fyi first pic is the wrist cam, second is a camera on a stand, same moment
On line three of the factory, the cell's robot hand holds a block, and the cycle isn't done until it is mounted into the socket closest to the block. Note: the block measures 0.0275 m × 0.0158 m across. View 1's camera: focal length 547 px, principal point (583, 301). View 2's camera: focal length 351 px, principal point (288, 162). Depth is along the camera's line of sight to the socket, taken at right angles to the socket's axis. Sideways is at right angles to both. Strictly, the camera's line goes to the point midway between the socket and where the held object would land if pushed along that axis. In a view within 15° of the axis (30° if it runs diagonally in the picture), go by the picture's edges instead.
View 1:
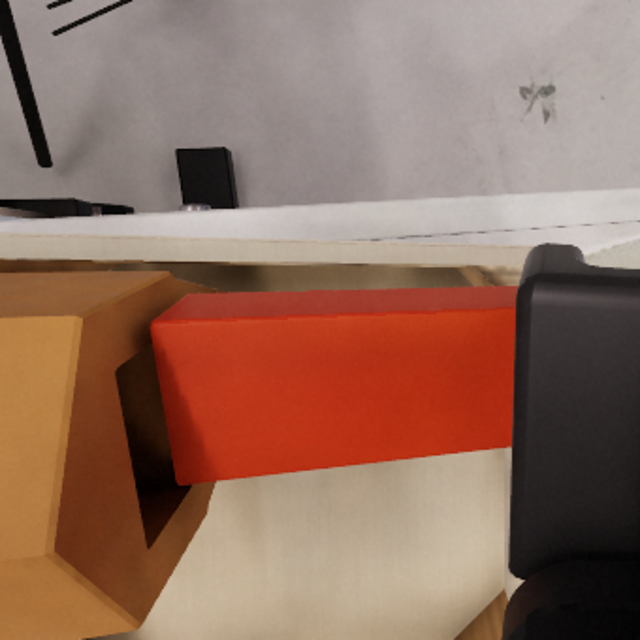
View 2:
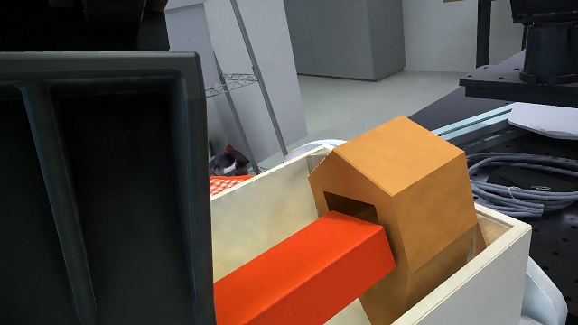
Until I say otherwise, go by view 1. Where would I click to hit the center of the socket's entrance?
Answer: (158, 435)
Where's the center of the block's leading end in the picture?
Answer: (180, 386)
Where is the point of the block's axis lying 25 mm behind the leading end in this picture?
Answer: (346, 375)
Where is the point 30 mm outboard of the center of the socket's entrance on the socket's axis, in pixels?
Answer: (362, 418)
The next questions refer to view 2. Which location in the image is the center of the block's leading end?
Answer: (362, 236)
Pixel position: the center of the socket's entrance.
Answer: (352, 218)
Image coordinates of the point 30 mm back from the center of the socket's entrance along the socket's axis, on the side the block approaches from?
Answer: (284, 260)
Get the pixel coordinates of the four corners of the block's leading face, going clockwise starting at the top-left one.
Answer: (332, 209), (384, 225), (397, 268), (344, 244)
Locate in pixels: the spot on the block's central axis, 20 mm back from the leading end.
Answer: (317, 266)
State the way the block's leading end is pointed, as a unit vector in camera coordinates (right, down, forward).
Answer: [0.81, -0.41, 0.41]
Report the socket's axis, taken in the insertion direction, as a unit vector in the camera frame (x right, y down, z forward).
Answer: [0.82, -0.39, 0.42]
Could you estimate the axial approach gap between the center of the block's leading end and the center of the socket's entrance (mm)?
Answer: 2.3
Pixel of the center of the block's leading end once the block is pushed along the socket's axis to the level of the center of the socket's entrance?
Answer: (367, 233)
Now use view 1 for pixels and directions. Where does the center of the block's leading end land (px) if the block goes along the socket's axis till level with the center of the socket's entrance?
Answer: (164, 387)
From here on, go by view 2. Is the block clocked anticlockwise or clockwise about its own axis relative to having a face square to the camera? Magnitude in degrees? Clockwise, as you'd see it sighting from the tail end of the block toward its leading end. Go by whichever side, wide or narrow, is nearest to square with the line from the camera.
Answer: 34 degrees clockwise
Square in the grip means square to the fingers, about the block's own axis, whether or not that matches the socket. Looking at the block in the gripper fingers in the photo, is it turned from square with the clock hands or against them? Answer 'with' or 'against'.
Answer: with
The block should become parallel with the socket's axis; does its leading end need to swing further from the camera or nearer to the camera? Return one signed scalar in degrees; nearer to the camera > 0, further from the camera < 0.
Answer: -1
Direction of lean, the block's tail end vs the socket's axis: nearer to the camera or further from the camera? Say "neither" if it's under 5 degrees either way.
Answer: neither
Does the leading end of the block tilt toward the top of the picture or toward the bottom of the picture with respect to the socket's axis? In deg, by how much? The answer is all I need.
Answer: 1 degree up
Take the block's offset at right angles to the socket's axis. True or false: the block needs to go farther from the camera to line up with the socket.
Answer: True
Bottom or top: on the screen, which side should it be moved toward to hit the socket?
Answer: top
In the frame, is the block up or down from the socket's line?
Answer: It's down from the line in the frame.
